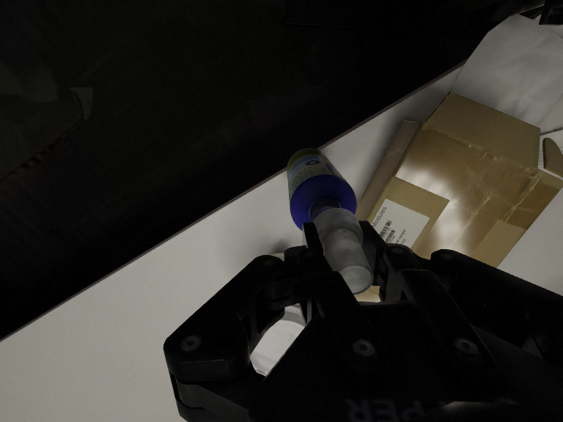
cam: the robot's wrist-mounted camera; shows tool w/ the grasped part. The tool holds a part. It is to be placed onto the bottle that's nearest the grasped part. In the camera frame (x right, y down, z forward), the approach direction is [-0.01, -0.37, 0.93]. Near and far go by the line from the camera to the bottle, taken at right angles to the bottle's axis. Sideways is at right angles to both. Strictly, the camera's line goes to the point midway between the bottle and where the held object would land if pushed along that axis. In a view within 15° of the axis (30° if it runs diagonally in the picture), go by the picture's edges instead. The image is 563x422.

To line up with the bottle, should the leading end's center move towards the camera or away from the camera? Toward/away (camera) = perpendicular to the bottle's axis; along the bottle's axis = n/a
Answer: away
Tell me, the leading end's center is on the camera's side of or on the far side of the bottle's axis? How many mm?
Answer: camera's side, 2.7 mm
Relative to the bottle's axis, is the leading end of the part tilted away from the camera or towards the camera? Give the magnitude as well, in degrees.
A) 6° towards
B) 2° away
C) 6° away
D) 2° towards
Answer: A
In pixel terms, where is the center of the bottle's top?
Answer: [328, 219]
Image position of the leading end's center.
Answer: [334, 228]
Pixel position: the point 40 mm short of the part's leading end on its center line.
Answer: [350, 272]
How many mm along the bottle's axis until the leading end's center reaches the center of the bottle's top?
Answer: 21.0 mm
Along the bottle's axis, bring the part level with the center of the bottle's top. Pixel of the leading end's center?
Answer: [328, 215]
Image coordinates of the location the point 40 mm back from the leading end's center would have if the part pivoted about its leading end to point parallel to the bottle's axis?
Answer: [350, 264]
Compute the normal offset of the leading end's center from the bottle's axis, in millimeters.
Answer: 3.1 mm
